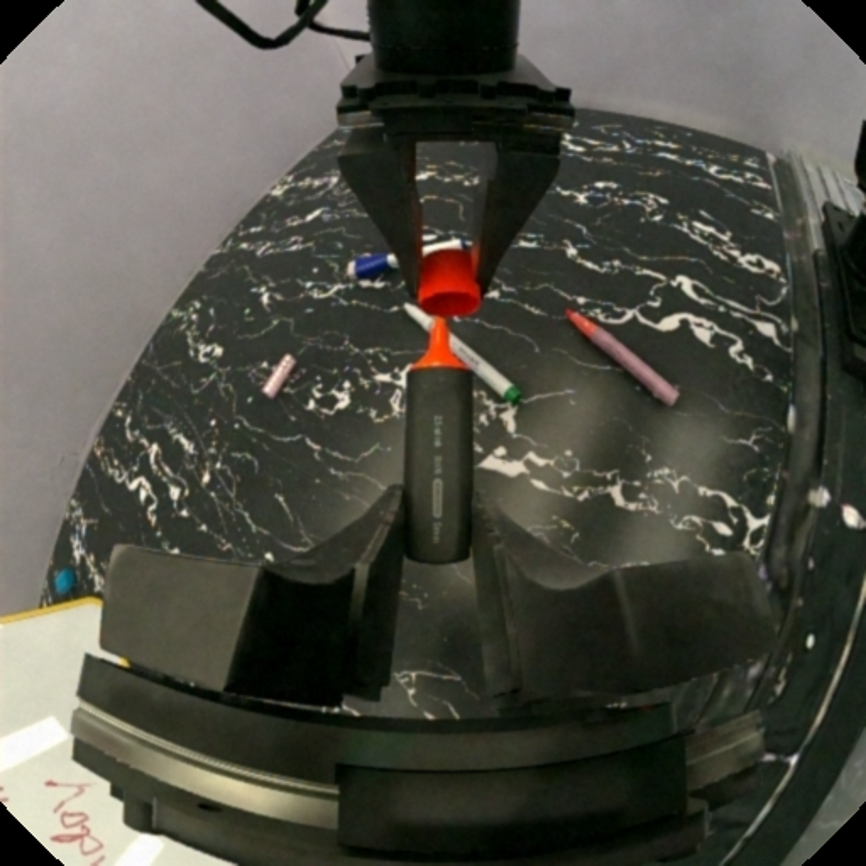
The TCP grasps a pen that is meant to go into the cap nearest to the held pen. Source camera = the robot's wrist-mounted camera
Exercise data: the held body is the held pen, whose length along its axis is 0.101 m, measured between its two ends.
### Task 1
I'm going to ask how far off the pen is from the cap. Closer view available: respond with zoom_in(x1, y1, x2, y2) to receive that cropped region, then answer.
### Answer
zoom_in(370, 220, 540, 390)
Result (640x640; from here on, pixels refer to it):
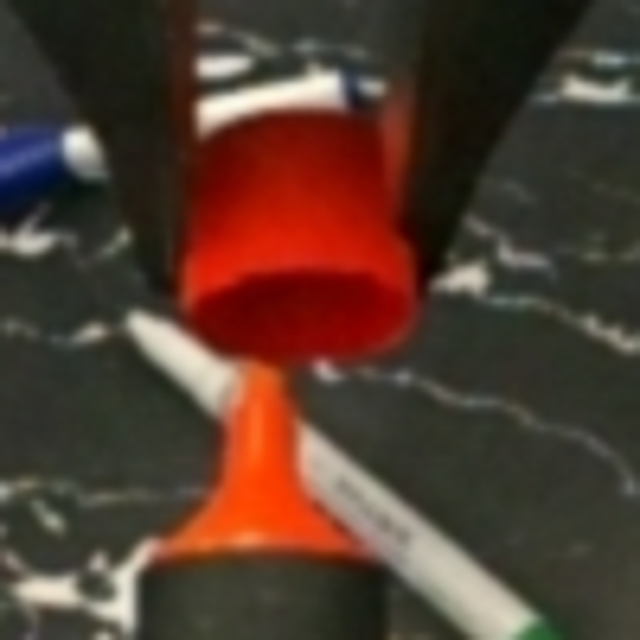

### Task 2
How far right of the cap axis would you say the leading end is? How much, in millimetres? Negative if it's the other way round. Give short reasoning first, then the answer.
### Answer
Leading end at (263, 365), cap at (299, 317)
Gap along the axis ≈ 6.0 mm
Pushed straight in, it lands at (263, 328)
Its miss has a component of 36.4 px left
Scale that way ≈ 8.59 px/mm
Offset = 36.4 / 8.59 = 4.2 mm
So: -4.2

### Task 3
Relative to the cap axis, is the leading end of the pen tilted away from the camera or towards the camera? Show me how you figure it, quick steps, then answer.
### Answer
Leading end at (263, 365)
30 mm back along its center line: (261, 601)
If it were straight, that would be at (265, 578)
The difference has a component of 26.8 px away from the camera
At about 5.19 px/mm, that's 26.8 / 5.19 = 5.2 mm
Its rear end leans asin(5.2 / 30) = 10° that way, so its leading end points towards the camera
So: towards
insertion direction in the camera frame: [0.01, -0.90, 0.43]
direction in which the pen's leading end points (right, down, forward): [0.02, -0.96, 0.26]
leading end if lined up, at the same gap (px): (300, 354)
